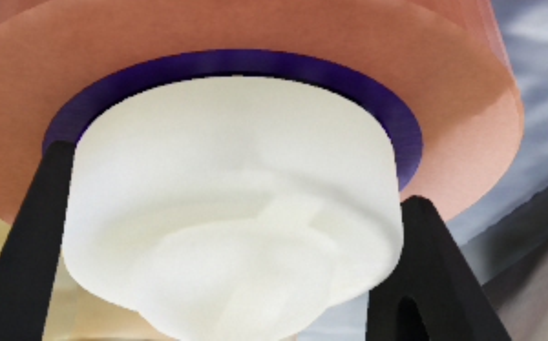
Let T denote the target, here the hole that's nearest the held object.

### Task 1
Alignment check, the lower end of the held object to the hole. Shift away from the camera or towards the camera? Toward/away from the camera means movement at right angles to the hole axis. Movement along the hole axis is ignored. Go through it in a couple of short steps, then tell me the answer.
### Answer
Leading end at (234, 166), hole at (234, 168)
Gap along the axis ≈ 1.0 mm
Pushed straight in, it lands at (234, 161)
Its miss has a component of 7.2 px towards the camera
Scale that way ≈ 2.79 px/mm
Offset = 7.2 / 2.79 = 2.6 mm
=> away

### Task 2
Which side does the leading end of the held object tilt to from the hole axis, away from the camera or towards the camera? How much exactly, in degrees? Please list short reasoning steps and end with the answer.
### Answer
If it were straight, the held object would be seen about 62° from end-on
It's seen about 62° from end-on
Its back end leans 62 - 62 = 0°
=> 0 degrees

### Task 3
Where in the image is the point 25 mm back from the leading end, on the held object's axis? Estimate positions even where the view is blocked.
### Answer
(233, 324)
